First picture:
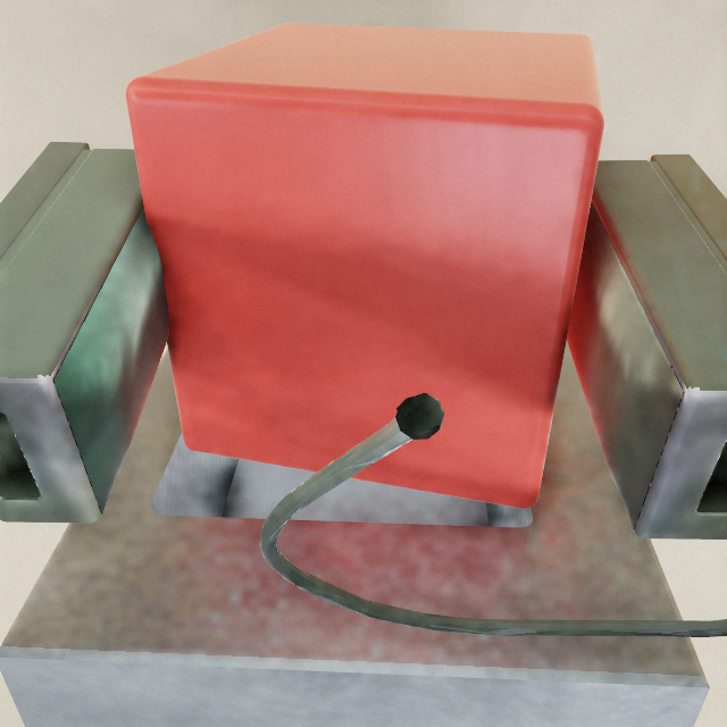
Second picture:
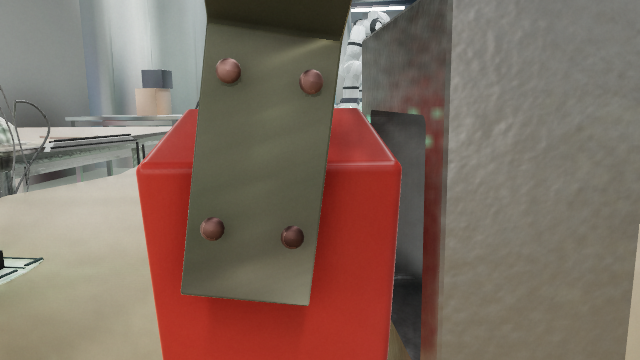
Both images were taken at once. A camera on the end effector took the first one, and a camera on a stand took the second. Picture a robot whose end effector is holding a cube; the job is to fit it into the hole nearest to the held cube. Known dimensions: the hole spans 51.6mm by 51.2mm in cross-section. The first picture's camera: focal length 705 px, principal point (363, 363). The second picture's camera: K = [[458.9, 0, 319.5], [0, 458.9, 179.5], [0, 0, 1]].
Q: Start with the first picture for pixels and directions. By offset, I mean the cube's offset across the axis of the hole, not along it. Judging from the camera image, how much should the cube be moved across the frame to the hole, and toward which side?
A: 6.1 mm toward the left
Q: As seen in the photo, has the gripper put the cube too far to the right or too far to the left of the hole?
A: It has put it too far to the right.
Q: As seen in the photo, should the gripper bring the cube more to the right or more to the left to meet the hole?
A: It should bring it more to the left.
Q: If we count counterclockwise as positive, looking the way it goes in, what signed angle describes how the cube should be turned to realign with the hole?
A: 11°
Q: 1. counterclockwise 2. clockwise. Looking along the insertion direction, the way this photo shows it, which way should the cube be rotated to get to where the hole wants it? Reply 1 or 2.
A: 1
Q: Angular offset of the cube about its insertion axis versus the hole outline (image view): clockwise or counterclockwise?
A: clockwise
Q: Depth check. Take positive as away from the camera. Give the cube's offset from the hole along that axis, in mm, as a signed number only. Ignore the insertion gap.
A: +2.1
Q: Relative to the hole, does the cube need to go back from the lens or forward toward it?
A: Forward toward the lens, 2.1 mm.
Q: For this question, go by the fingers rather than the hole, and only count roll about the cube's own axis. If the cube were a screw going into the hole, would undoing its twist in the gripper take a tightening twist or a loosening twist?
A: It would take a loosening twist of 13 degrees.
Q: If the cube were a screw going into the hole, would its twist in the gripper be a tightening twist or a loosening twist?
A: It would be a tightening twist of 13 degrees.
